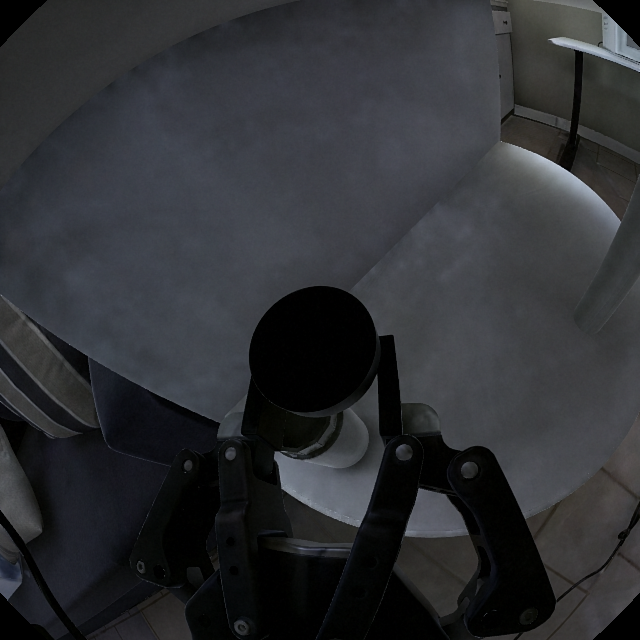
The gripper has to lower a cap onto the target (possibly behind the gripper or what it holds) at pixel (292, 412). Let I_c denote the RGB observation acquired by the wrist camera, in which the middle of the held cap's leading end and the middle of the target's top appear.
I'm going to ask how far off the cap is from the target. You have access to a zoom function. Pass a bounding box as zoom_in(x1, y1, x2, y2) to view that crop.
zoom_in(230, 180, 540, 490)
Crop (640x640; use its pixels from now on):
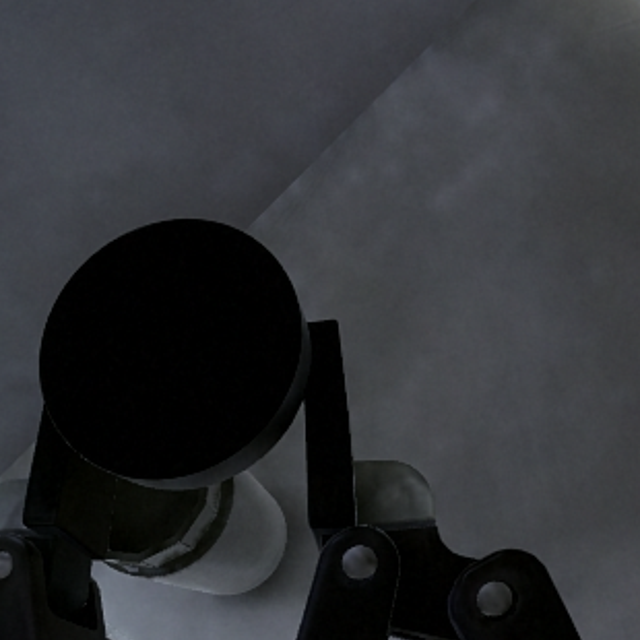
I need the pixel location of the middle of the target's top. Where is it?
(129, 479)
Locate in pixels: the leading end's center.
(183, 361)
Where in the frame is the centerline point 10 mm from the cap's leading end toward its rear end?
(163, 340)
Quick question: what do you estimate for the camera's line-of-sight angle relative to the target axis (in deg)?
28 degrees
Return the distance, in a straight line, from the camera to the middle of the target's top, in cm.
14.0 cm
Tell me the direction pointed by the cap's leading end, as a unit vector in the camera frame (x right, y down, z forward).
[0.31, 0.45, 0.84]
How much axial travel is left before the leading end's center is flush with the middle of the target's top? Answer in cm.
3.45 cm
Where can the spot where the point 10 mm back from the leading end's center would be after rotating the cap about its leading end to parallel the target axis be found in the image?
(163, 336)
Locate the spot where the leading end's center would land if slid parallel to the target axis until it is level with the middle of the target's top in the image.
(232, 425)
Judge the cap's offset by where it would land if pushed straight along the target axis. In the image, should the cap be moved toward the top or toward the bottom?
Bottom
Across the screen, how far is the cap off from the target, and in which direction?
24.7 mm to the right
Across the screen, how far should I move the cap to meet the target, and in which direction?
24.7 mm to the left
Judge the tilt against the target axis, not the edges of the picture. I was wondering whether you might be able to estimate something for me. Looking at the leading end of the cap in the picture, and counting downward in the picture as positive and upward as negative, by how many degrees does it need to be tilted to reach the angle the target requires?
+5°
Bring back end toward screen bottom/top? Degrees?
Toward screen top, 5°
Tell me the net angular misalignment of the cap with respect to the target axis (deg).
5 degrees
